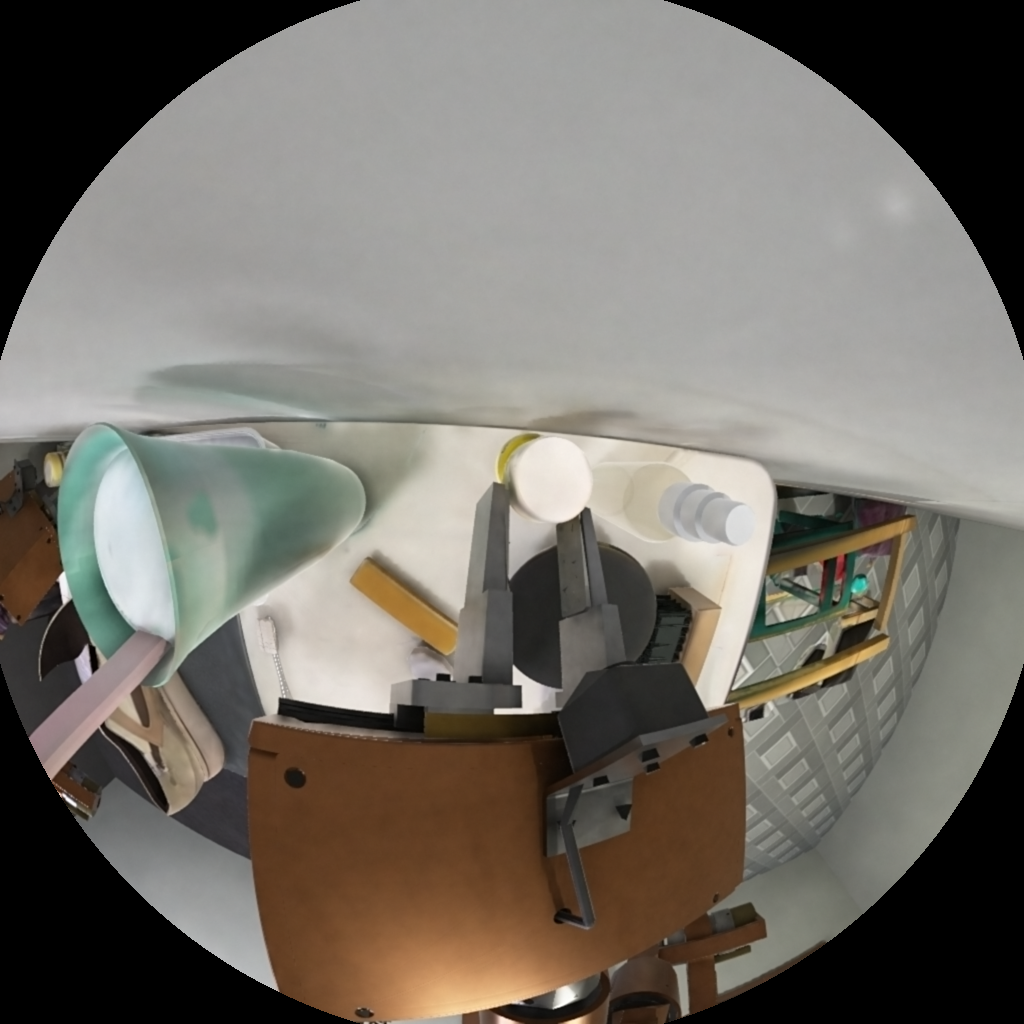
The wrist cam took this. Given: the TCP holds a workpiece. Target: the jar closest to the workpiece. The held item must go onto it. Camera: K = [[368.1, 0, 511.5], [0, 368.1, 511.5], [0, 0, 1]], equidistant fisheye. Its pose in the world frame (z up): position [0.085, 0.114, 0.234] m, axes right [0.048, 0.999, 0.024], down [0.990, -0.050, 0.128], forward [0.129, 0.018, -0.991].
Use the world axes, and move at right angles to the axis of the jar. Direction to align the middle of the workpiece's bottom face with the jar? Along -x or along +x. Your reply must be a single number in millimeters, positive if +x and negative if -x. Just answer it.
-5

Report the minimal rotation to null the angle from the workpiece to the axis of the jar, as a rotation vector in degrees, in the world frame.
[18, 6, 0]

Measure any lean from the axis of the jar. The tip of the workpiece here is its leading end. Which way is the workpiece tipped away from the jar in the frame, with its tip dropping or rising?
dropping

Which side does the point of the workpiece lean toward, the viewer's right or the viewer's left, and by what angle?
The viewer's left, 18°

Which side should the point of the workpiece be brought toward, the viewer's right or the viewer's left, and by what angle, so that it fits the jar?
The viewer's right, 18°

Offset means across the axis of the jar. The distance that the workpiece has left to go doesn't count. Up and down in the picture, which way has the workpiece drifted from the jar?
Down

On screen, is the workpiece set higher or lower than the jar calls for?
lower

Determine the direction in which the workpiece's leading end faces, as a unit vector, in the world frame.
[0.11, -0.31, -0.94]

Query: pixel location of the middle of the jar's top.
[534, 468]

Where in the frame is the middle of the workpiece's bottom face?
[540, 481]

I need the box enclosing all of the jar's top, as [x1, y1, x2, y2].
[504, 438, 563, 497]

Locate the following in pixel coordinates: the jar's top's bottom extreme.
[534, 497]

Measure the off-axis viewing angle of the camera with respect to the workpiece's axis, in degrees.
24

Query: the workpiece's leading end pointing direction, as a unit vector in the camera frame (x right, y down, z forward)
[-0.33, 0.00, 0.94]

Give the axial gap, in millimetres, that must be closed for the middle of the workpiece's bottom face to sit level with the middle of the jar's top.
Hard to tell when looking along the axis: roughly 14 to 32 mm. A side view would help.

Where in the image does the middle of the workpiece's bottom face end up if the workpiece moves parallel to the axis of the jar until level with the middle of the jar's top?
[535, 479]

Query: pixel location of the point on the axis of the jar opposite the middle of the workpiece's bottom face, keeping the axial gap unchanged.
[539, 468]

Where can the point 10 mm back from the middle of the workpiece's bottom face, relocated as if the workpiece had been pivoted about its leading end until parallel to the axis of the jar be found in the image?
[543, 482]
